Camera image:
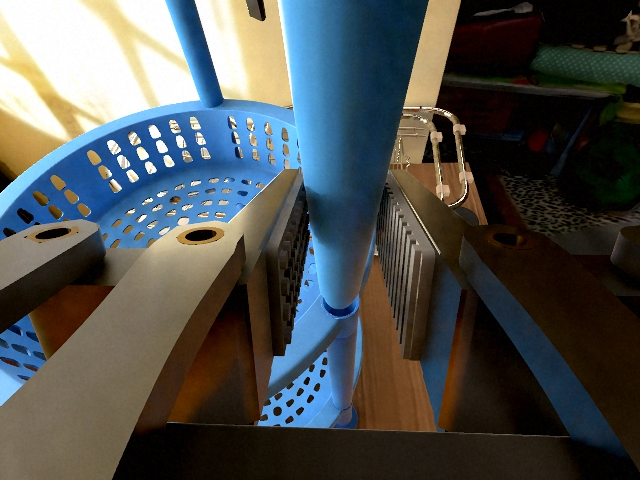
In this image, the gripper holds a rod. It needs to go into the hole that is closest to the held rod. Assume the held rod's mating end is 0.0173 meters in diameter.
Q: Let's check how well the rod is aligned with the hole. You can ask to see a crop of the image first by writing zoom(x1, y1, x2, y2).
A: zoom(280, 210, 430, 360)
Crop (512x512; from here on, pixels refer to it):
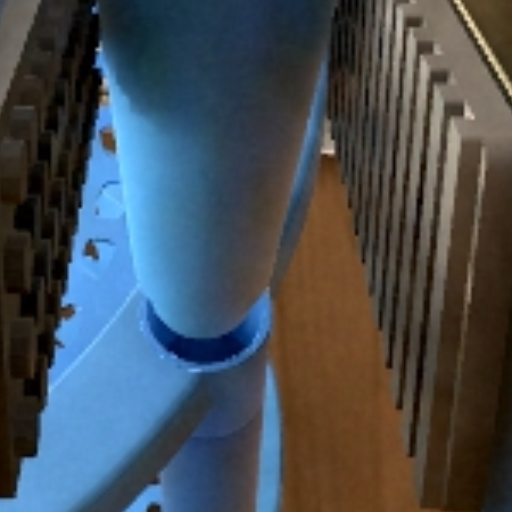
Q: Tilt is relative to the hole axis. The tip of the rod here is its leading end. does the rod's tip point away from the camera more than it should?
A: yes
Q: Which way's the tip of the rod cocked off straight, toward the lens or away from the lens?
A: Away
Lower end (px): (202, 288)
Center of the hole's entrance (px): (205, 310)
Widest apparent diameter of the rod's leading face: 105 px
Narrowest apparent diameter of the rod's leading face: 102 px
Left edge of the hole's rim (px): (147, 310)
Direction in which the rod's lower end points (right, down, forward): [0.04, 0.41, 0.91]
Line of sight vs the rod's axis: 15 degrees
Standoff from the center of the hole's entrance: 0.8 cm
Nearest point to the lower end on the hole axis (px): (204, 287)
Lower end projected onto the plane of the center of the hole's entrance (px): (202, 310)
